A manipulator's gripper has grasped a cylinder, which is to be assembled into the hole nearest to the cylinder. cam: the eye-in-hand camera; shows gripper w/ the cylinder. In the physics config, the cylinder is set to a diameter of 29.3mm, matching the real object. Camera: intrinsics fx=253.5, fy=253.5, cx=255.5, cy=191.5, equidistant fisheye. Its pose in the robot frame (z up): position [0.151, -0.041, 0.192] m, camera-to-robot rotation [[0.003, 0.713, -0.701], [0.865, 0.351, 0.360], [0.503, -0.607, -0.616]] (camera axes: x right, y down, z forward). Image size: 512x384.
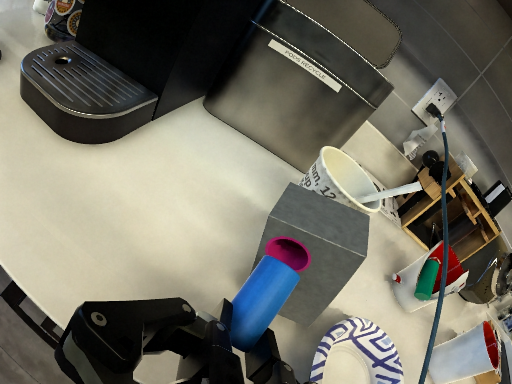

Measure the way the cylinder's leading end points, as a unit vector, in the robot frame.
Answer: [-0.78, 0.36, 0.50]
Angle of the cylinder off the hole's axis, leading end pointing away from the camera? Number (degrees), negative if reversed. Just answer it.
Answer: -29
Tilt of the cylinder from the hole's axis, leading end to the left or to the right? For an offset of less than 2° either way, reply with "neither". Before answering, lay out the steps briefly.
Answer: Leading end at [282, 266]
50 mm back along its center line: [239, 327]
If it were straight, that would be at [252, 326]
The difference has a component of 11.6 px to the left
At about 1.66 px/mm, that's 11.6 / 1.66 = 7.0 mm
Its tail end leans asin(7.0 / 50) = 8° that way, so its leading end points to the right
Answer: right
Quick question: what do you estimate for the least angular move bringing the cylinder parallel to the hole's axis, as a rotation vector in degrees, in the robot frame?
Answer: [-14, -27, -2]
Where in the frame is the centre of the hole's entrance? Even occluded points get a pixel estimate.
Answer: [287, 255]
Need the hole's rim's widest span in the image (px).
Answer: 42
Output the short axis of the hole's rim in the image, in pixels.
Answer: 29
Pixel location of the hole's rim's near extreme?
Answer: [294, 241]
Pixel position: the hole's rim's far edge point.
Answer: [281, 267]
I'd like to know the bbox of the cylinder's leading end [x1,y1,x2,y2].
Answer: [264, 254, 300, 278]
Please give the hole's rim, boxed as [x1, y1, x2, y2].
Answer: [267, 238, 308, 270]
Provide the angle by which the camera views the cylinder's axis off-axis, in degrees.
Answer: 79
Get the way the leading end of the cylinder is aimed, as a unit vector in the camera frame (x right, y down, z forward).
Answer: [0.56, -0.74, 0.37]
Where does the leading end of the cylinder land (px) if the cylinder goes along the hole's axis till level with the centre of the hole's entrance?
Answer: [287, 255]
